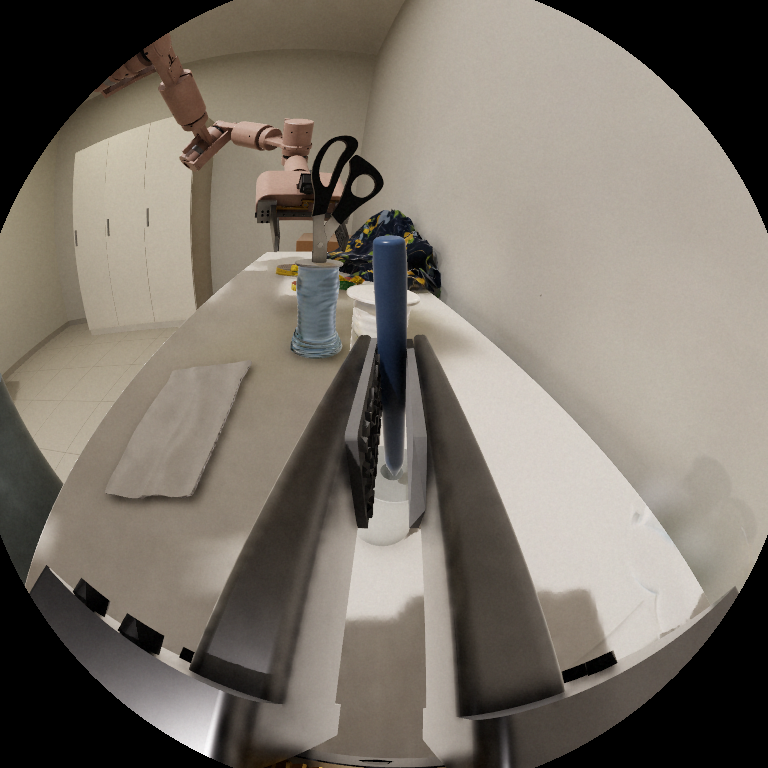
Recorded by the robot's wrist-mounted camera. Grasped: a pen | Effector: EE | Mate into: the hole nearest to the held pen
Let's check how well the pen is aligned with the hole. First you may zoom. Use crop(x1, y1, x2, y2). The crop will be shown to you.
crop(310, 400, 450, 540)
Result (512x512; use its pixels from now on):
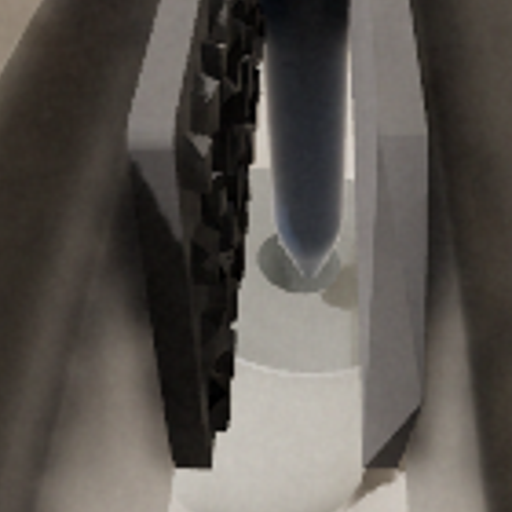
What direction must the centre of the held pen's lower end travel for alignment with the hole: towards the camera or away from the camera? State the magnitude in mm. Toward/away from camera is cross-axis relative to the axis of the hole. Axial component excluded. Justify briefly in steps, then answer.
Leading end at [309, 276], hole at [299, 261]
Gap along the axis ≈ 7.3 mm
Pushed straight in, it lands at [301, 310]
Its miss has a component of 48.0 px towards the camera
Scale that way ≈ 5.78 px/mm
Offset = 48.0 / 5.78 = 8.3 mm
Final answer: away, 8.3 mm
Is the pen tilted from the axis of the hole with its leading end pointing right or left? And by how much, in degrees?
right, 7°
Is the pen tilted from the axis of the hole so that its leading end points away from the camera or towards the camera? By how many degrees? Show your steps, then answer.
Leading end at [309, 276]
30 mm back along its center line: [306, 127]
If it were straight, that would be at [350, 97]
The difference has a component of 33.5 px towards the camera
At about 6.32 px/mm, that's 33.5 / 6.32 = 5.3 mm
Its rear end leans asin(5.3 / 30) = 10° that way, so its leading end points away from the camera
Final answer: away, 10°
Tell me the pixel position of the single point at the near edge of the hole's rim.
[291, 292]
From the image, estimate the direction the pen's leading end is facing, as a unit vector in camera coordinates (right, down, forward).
[0.04, 0.75, 0.66]
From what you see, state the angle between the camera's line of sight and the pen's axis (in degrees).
30°
